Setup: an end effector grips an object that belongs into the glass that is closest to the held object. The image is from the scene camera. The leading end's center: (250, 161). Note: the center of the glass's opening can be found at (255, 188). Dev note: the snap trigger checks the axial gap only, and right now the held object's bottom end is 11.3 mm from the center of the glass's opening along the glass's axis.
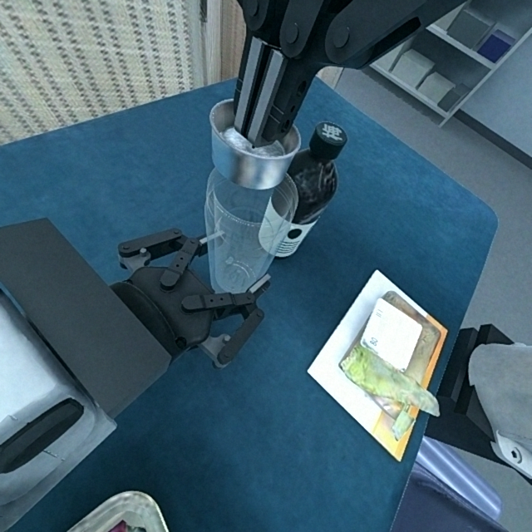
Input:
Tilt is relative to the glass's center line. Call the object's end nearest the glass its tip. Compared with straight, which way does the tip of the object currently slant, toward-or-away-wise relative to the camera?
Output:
Toward the camera
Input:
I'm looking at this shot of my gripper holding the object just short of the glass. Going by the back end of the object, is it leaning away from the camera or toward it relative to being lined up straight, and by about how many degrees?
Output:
Away from the camera, 3°
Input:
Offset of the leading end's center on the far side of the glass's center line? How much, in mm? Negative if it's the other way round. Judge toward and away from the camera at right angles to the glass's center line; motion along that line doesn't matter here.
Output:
10
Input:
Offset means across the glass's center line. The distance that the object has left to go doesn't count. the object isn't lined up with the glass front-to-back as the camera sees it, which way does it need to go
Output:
forward, toward the camera
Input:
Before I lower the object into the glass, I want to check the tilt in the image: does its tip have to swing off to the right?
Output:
Yes
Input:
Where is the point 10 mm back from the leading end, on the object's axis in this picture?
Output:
(253, 146)
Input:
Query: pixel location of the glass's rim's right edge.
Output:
(293, 198)
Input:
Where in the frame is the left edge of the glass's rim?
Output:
(213, 178)
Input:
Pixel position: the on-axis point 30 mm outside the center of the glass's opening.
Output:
(263, 147)
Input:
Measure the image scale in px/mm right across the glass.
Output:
1.5
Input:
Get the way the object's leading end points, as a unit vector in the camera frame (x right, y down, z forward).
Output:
[-0.26, 0.44, 0.86]
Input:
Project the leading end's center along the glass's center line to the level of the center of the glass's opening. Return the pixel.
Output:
(247, 175)
